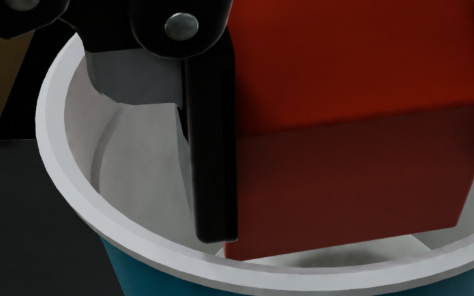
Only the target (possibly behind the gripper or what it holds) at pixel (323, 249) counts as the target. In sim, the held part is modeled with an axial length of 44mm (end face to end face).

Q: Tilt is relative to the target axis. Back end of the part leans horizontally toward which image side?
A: Right

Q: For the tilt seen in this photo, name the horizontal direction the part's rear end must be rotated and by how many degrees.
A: Left, 5°

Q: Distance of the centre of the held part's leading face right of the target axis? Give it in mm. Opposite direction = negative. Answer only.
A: -0.2

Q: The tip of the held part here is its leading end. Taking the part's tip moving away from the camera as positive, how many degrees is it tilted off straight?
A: 20°

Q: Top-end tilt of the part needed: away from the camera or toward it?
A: The top end needs tilting 20° away from the camera.

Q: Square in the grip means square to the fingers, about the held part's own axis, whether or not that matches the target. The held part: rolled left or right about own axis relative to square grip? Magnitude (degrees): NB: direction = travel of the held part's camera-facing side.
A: 0°

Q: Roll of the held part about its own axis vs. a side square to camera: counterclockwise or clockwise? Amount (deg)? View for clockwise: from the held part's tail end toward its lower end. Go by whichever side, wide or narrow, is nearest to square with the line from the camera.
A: 19° counterclockwise

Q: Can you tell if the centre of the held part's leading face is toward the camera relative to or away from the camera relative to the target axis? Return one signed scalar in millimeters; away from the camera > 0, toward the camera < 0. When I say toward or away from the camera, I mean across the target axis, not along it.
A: 1.6

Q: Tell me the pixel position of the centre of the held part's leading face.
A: (319, 145)

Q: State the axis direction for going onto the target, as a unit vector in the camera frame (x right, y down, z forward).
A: [0.00, 0.70, 0.71]

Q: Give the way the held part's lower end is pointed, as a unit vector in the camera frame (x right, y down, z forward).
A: [-0.10, 0.43, 0.90]

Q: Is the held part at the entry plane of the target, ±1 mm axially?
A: no

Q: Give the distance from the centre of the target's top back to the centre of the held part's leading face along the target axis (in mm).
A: 26.2

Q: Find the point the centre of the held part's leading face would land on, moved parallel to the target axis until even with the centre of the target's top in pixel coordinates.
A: (321, 244)

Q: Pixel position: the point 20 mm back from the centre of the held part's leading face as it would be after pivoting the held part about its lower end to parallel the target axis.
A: (316, 58)

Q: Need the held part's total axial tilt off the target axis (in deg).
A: 20
